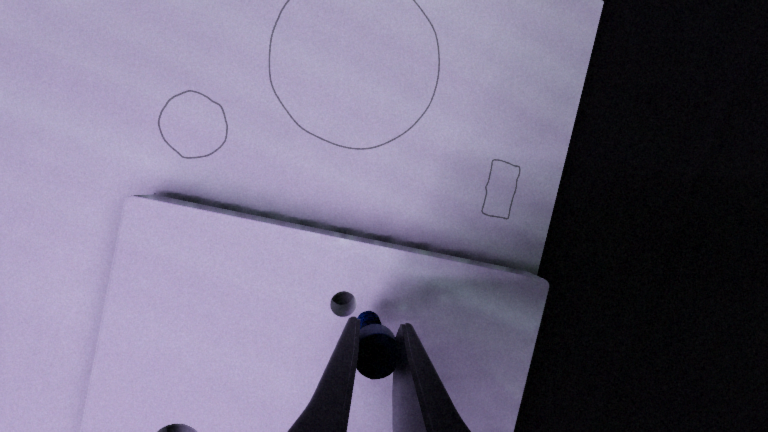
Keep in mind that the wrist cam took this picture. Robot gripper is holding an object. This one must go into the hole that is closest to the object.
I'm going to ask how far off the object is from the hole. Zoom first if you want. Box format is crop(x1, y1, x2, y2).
crop(310, 260, 440, 390)
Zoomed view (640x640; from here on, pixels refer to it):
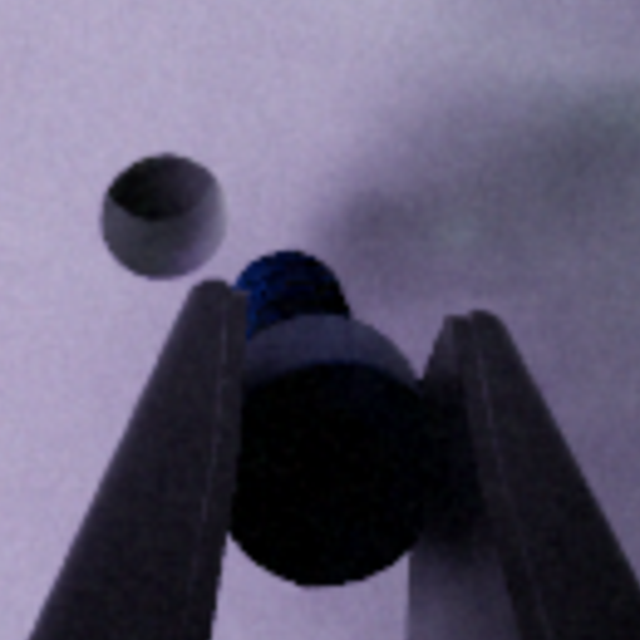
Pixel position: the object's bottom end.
x=284, y=305
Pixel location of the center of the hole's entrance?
x=165, y=217
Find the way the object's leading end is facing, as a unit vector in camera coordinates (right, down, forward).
[-0.13, -0.05, 0.99]
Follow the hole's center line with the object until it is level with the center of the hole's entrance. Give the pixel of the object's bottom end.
x=271, y=261
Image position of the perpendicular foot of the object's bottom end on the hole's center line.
x=171, y=259
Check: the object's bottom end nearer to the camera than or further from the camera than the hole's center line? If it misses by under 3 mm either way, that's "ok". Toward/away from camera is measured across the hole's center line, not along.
further
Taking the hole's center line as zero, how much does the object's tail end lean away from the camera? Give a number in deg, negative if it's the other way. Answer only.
-2
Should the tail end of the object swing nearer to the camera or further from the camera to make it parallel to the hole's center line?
further
